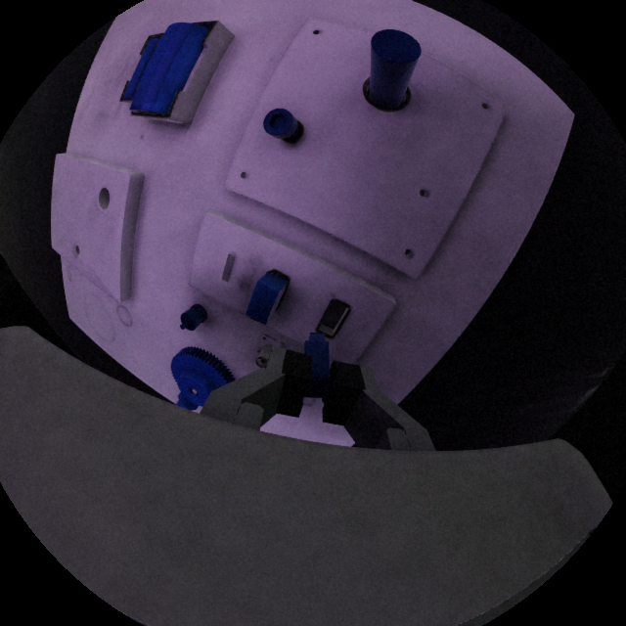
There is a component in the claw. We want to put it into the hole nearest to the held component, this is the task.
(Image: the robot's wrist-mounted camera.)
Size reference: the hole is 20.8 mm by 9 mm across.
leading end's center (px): [317, 350]
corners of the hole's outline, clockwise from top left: [334, 300], [349, 308], [331, 337], [317, 330]
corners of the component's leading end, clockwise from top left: [309, 332], [325, 332], [323, 366], [309, 366]
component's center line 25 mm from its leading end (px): [316, 386]
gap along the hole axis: 30 mm
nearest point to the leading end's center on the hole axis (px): [324, 351]
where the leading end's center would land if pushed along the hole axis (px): [326, 318]
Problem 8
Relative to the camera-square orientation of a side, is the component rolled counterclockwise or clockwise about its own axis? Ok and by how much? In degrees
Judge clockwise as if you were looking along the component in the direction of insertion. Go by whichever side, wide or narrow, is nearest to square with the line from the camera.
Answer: 0°
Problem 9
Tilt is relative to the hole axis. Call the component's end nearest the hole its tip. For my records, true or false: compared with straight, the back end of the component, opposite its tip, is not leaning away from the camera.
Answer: True
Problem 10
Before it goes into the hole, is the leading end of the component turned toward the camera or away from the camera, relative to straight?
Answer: away
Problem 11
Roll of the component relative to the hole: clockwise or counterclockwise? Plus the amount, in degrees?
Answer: counterclockwise, 24°
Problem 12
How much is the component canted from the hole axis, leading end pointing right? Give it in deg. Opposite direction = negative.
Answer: -8
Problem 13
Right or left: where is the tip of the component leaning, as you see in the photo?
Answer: left
